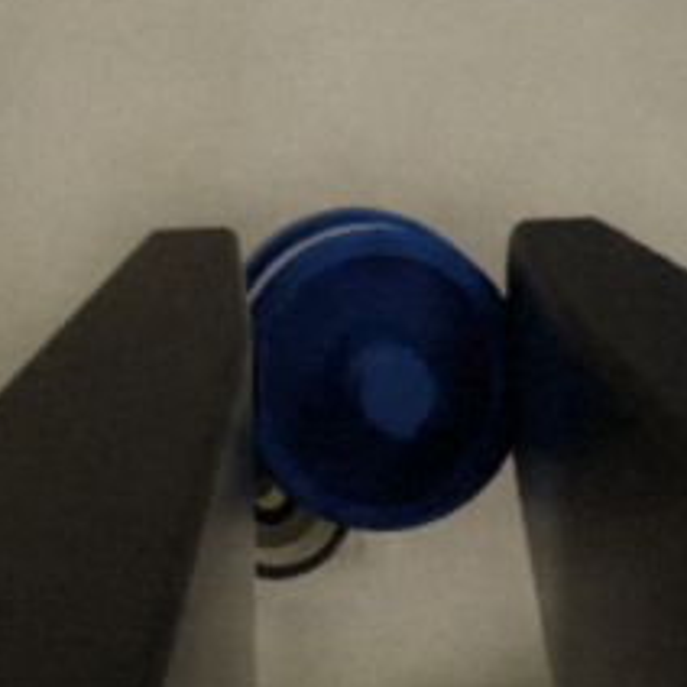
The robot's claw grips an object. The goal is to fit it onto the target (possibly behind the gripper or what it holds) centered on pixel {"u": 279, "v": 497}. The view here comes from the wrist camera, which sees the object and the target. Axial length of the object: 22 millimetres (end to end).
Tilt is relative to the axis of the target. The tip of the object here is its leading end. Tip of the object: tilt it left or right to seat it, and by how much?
Left by 9°
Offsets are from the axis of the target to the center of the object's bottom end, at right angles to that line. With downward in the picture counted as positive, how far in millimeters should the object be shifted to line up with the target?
+8 mm
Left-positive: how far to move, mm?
3 mm
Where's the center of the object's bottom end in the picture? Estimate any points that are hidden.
[354, 350]
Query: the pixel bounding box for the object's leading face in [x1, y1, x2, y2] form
[212, 207, 495, 496]
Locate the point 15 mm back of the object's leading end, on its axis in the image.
[381, 379]
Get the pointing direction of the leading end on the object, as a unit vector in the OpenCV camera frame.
[-0.04, 0.14, 0.99]
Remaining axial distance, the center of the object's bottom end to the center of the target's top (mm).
Unclear when looking along the axis: about 1 to 14 mm. A look from the side would help.
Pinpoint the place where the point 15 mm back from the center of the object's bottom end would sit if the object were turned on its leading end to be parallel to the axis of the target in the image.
[434, 381]
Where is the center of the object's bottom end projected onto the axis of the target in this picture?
[291, 506]
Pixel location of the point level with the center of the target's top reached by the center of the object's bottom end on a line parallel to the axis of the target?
[342, 346]
